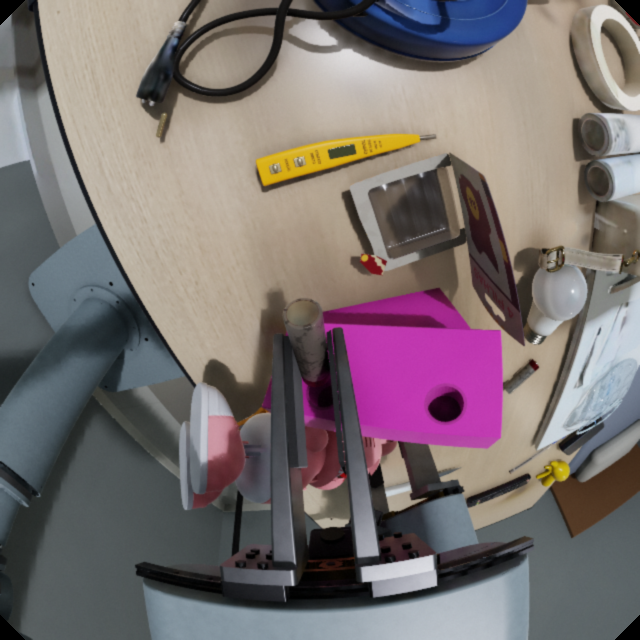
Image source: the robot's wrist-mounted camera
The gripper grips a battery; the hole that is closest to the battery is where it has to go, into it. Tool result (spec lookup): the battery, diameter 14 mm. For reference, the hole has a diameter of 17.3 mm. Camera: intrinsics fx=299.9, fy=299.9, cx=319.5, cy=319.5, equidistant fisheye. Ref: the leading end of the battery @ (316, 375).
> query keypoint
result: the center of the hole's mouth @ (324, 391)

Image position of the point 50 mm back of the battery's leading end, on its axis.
(302, 312)
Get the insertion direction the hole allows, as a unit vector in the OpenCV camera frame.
[0.32, 0.54, 0.78]
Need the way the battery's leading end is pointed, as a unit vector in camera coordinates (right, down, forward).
[0.09, 0.59, 0.80]
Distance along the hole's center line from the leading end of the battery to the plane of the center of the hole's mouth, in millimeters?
10.6 mm
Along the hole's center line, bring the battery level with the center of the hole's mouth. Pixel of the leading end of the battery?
(323, 383)
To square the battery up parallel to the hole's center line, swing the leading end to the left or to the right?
Right
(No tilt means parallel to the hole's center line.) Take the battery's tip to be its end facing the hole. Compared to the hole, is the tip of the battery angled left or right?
Left.
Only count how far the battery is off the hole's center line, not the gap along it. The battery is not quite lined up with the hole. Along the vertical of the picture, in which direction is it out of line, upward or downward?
Upward
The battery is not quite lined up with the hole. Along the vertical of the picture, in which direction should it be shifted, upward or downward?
Downward
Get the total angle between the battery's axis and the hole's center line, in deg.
14°
